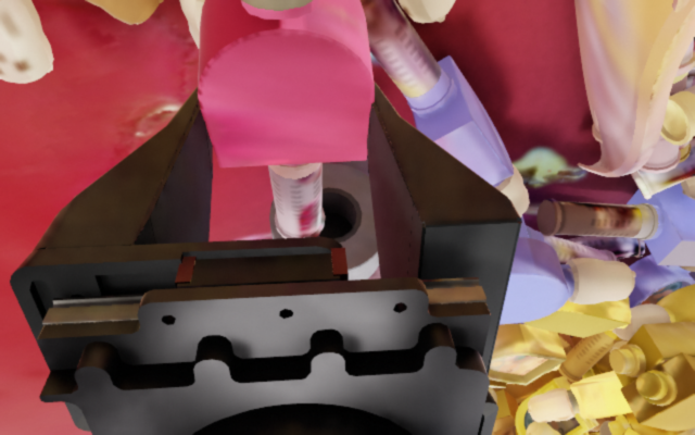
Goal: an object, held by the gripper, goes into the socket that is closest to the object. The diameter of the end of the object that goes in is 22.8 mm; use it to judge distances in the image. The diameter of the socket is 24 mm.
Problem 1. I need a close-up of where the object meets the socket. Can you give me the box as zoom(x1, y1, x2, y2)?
zoom(210, 100, 380, 270)
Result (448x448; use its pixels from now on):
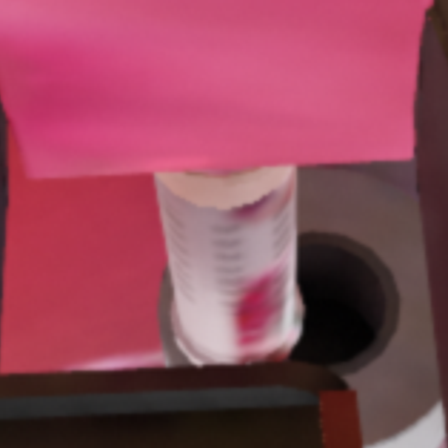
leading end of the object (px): (237, 318)
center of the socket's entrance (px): (318, 304)
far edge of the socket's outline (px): (316, 243)
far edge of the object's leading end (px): (237, 259)
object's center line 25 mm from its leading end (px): (232, 253)
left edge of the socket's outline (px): (250, 304)
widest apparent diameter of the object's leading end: 132 px
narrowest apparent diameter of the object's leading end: 118 px
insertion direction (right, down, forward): [-0.05, 0.43, 0.90]
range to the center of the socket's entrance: 26.3 cm
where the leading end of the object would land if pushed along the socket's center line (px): (238, 321)
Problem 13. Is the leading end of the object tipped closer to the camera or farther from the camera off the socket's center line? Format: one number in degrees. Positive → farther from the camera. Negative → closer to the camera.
0
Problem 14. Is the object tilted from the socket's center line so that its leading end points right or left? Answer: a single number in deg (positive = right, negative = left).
0
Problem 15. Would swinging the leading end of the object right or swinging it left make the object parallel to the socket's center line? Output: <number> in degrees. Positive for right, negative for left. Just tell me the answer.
0
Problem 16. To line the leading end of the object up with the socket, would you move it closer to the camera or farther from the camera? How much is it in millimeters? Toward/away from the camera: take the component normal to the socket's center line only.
3.2 mm farther
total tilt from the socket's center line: 1°
